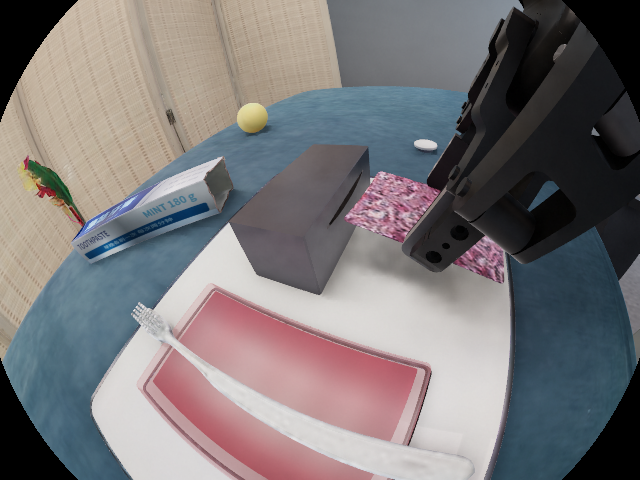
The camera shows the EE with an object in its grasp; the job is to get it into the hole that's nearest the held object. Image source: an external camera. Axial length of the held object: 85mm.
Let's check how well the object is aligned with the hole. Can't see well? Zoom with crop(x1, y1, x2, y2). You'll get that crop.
crop(290, 70, 560, 340)
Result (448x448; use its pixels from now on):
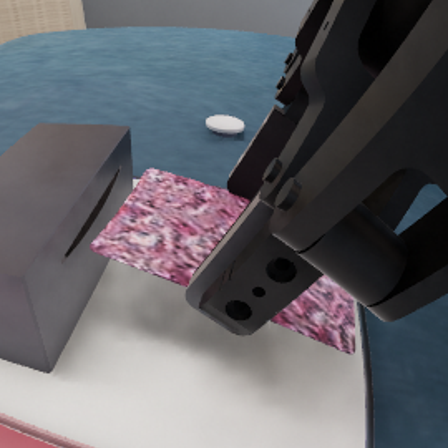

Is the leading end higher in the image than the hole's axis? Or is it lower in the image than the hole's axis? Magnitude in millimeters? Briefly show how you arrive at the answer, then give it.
Leading end at (121, 204), hole at (97, 210)
Gap along the axis ≈ 9.9 mm
Pushed straight in, it lands at (94, 201)
Its miss has a component of 8.4 px up in the image
Scale that way ≈ 2.8 px/mm
Offset = 8.4 / 2.8 = 3.0 mm
=> higher, 3.0 mm

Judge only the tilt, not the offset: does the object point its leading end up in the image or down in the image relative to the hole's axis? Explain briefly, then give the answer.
Leading end at (121, 204)
50 mm back along its center line: (262, 252)
If it were straight, that would be at (268, 227)
The difference has a component of 26.1 px down in the image
At about 3.14 px/mm, that's 26.1 / 3.14 = 8.3 mm
Its back end leans asin(8.3 / 50) = 10° that way, so its leading end points up in the image
=> up

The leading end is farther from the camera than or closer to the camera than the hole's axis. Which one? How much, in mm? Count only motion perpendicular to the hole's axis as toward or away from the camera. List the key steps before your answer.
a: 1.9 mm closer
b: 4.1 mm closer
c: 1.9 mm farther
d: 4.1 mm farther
Leading end at (121, 204), hole at (97, 210)
Gap along the axis ≈ 9.9 mm
Pushed straight in, it lands at (94, 201)
Its miss has a component of 3.8 px closer to the camera
Scale that way ≈ 0.93 px/mm
Offset = 3.8 / 0.93 = 4.1 mm
=> b

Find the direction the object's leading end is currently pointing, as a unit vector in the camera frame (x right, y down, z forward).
[-0.86, -0.34, 0.37]

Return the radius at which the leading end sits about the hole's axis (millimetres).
5.0 mm
